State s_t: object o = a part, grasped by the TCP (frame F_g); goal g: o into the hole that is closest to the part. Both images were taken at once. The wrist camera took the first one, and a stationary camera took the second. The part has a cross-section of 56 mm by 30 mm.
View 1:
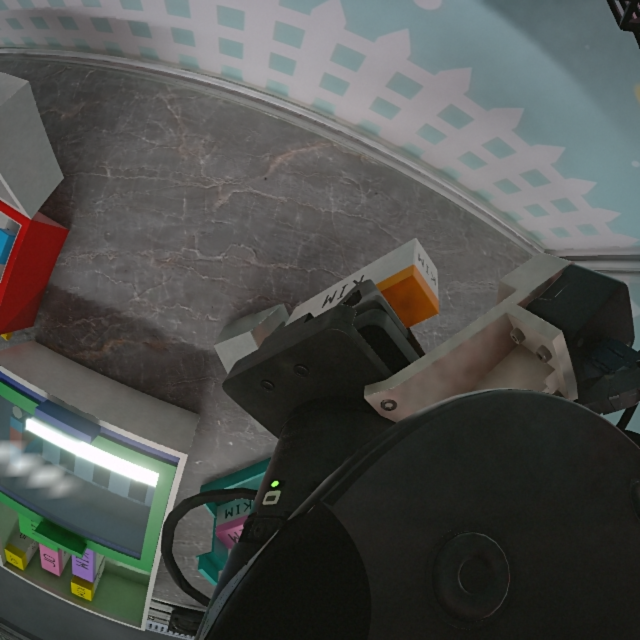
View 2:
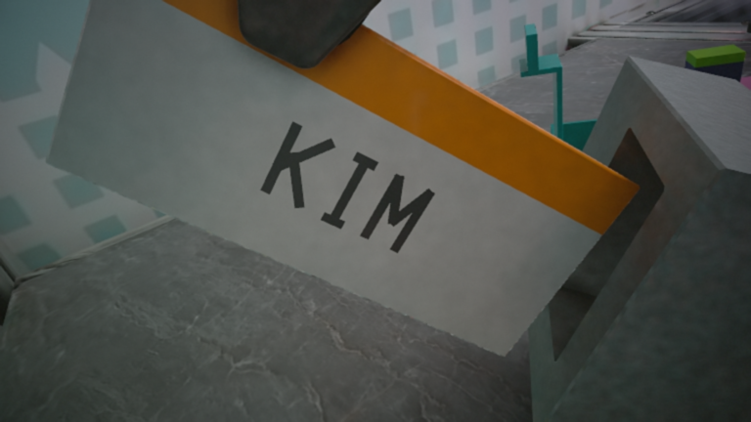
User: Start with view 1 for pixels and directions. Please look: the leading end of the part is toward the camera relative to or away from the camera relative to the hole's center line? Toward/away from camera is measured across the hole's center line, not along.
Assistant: away

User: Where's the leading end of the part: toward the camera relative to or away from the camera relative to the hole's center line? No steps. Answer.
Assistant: away

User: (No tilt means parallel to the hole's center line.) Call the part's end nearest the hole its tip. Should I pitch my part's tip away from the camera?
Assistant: No.

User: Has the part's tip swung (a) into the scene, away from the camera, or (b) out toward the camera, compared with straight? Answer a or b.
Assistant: a

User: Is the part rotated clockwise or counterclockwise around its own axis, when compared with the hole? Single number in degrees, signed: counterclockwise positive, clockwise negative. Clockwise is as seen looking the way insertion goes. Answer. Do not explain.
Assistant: 15

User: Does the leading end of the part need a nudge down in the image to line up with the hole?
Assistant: yes

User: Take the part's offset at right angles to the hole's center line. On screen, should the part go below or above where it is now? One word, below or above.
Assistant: below
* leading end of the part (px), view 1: [295, 340]
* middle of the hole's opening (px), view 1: [283, 348]
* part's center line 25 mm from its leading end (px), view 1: [318, 328]
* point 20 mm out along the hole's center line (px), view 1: [305, 340]
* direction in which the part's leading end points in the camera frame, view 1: [-0.73, 0.39, 0.56]
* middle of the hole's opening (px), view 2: [591, 248]
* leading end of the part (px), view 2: [545, 252]
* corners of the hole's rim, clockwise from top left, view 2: [629, 125], [665, 188], [554, 363], [546, 284]
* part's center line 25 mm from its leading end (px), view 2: [471, 215]
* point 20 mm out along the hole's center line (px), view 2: [519, 228]
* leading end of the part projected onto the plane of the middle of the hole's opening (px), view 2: [586, 263]
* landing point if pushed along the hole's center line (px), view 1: [283, 344]

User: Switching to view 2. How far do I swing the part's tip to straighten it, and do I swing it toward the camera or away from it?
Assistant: 19°, toward the camera

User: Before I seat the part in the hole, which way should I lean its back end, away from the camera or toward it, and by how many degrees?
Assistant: Away from the camera, by 19 degrees.

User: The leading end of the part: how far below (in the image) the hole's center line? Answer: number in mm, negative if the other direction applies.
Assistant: 4.4
